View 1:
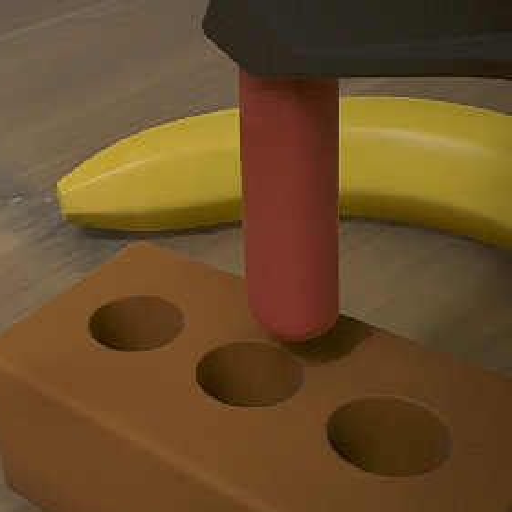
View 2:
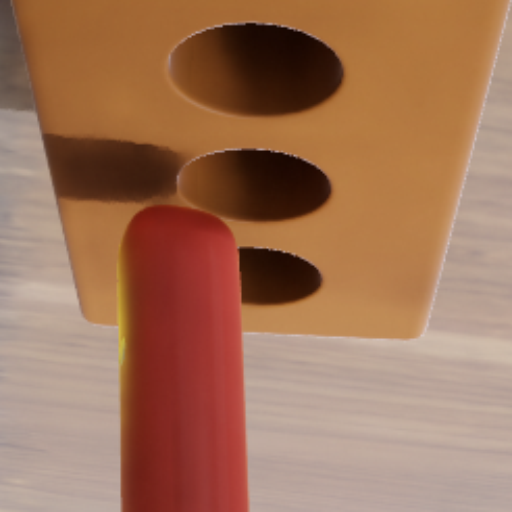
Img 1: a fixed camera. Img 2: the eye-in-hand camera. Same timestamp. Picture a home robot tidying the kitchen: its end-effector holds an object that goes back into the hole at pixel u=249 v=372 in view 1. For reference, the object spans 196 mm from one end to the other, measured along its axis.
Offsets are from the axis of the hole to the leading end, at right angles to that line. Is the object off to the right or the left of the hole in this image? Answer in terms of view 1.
The right
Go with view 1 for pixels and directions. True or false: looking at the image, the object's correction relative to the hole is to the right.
False
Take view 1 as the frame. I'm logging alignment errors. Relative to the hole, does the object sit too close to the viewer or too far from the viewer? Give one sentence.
It sits too far from the viewer.
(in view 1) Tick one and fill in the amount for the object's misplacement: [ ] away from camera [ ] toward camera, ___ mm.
Away from camera, 6.5 mm
